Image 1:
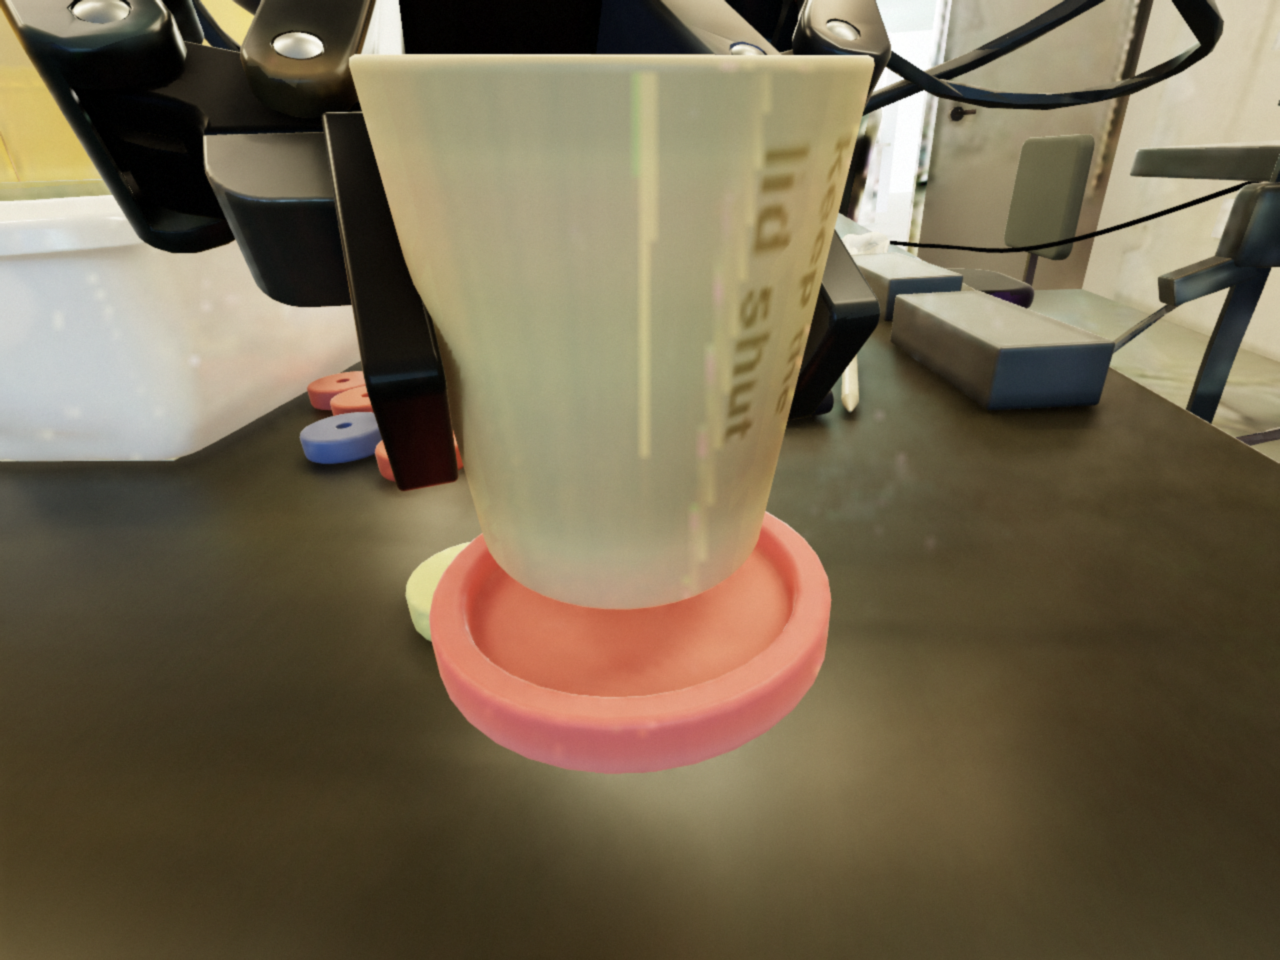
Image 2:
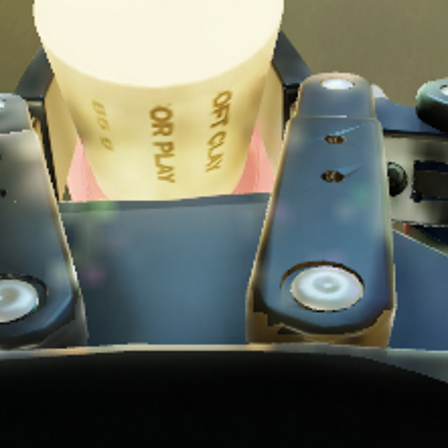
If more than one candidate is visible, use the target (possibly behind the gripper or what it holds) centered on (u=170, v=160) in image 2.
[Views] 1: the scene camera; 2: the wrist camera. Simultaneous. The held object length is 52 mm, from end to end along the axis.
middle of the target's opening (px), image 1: [628, 572]
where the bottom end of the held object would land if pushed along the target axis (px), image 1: [626, 562]
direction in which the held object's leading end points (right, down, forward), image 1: [0.00, 0.83, 0.55]
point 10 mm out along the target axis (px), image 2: [169, 142]
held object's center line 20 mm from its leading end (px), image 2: [165, 102]
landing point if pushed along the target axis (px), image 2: [169, 169]

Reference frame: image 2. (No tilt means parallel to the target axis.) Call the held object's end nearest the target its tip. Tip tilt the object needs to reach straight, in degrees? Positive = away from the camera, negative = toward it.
+8°

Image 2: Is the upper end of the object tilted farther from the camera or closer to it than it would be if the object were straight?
farther
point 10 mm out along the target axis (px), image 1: [624, 509]
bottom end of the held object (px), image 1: [622, 513]

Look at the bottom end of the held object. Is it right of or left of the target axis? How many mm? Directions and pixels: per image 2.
0 mm

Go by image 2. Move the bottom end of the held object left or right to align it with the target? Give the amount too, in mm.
0 mm
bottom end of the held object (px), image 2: [168, 155]

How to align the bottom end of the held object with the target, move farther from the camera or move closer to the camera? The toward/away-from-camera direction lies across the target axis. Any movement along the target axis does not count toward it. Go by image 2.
farther

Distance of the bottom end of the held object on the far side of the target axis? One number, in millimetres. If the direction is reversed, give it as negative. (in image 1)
3

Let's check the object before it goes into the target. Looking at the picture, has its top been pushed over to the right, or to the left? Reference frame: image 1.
Right

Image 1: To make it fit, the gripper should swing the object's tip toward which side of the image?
Right
